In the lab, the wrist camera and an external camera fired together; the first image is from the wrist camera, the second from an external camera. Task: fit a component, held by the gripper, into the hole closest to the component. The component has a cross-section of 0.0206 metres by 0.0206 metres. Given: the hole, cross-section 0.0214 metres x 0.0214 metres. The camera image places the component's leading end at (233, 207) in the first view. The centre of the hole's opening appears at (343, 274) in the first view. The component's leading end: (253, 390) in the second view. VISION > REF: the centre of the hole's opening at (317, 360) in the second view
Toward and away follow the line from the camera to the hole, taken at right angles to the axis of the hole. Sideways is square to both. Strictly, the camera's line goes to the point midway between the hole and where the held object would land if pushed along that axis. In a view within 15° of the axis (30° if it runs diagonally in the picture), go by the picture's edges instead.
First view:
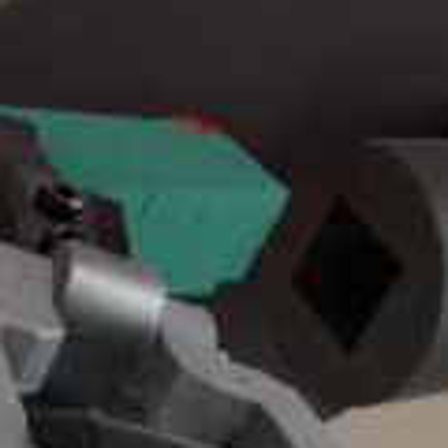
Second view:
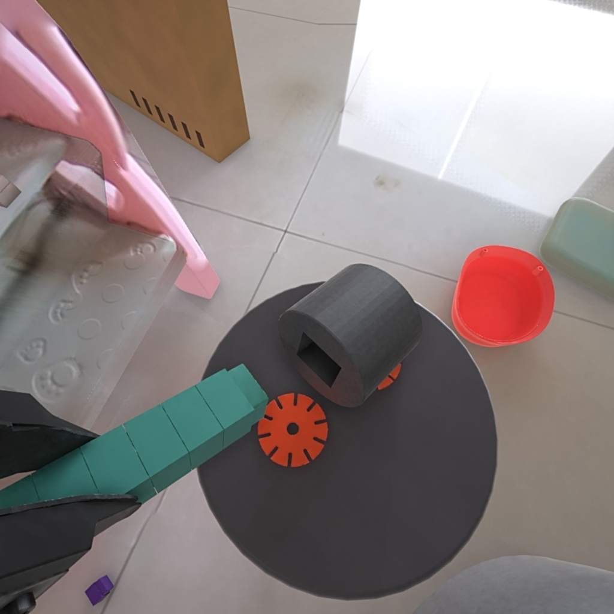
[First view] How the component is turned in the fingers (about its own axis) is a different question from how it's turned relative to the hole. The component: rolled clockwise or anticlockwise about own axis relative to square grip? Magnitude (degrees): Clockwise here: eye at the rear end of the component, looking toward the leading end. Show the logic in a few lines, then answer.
Across its leading end, its midline runs from (209, 250) to (258, 162)
Square in the fingers, that would run from (208, 250) to (258, 162)
So it's rolled about 1° anticlockwise
So: 1° anticlockwise

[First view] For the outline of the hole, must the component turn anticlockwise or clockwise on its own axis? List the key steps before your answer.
Across its leading end, its midline runs from (209, 250) to (258, 162)
Matched to the hole, that would run from (207, 248) to (259, 164)
So it's rolled about 3° anticlockwise
So: Clockwise

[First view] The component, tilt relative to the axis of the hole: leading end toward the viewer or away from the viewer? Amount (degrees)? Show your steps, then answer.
Leading end at (233, 207)
20 mm back along its center line: (151, 205)
If it were straight, that would be at (138, 208)
The difference has a component of 11.4 px toward the viewer
At about 3.57 px/mm, that's 11.4 / 3.57 = 3.2 mm
Its rear end leans asin(3.2 / 20) = 9° that way, so its leading end points away from the viewer
So: 9° away

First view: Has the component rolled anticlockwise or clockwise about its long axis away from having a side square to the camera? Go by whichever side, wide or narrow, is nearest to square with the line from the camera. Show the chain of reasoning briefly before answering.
Across its leading end, its midline runs from (209, 250) to (258, 162)
Square to the camera, that would run from (231, 261) to (235, 153)
So it's rolled about 35° clockwise
So: Clockwise
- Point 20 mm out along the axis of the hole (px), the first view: (260, 280)
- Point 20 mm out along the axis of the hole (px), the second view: (282, 391)
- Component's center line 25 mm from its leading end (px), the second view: (197, 424)
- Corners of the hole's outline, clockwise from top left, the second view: (303, 331), (341, 368), (330, 388), (296, 354)
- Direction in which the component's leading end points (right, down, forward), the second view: [0.75, -0.38, 0.53]
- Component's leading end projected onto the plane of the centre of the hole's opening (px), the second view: (298, 353)
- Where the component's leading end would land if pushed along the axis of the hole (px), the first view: (343, 204)
